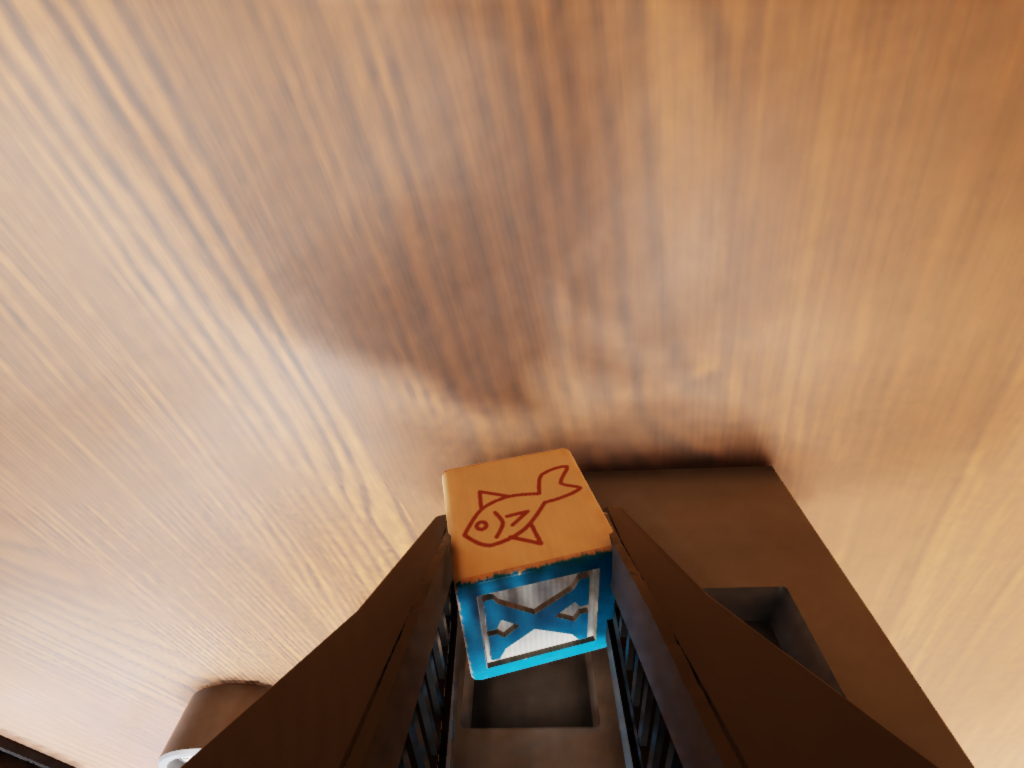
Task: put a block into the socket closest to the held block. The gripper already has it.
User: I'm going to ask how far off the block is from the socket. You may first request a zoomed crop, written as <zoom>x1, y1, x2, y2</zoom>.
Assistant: <zoom>290, 368, 690, 768</zoom>
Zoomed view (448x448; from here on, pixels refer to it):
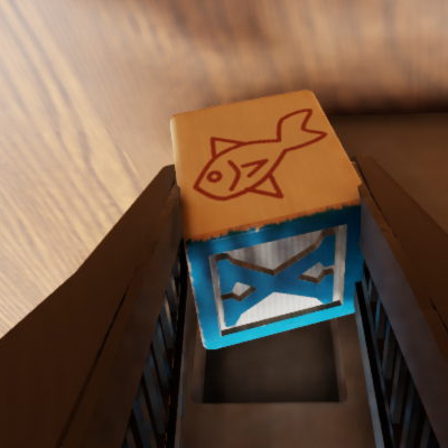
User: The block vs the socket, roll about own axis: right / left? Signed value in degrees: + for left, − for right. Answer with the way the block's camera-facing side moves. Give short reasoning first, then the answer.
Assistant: Across its leading end, its midline runs from (194, 275) to (335, 242)
Matched to the socket, that would run from (194, 260) to (339, 256)
So it's rolled about 13° right
Answer: -13
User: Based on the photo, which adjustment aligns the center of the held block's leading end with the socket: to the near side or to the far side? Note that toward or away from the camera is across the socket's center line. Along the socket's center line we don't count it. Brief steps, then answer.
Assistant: Leading end at (266, 258), socket at (267, 318)
Gap along the axis ≈ 20.3 mm
Pushed straight in, it lands at (269, 307)
Its miss has a component of 10.5 px to the far side
Scale that way ≈ 4.67 px/mm
Offset = 10.5 / 4.67 = 2.2 mm
Answer: near side
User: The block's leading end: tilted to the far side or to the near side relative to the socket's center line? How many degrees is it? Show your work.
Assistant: Leading end at (266, 258)
20 mm back along its center line: (262, 190)
If it were straight, that would be at (262, 197)
The difference has a component of 7.9 px to the far side
At about 4.67 px/mm, that's 7.9 / 4.67 = 1.7 mm
Its back end leans asin(1.7 / 20) = 5° that way, so its leading end points to the near side
Answer: near side, 5°
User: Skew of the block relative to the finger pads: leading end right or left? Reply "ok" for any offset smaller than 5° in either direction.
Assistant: ok
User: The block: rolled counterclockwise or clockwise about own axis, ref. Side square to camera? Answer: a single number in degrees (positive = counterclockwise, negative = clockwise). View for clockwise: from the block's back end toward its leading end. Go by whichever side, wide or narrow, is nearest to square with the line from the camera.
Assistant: 11
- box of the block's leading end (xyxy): [186, 187, 364, 354]
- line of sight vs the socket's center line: 24°
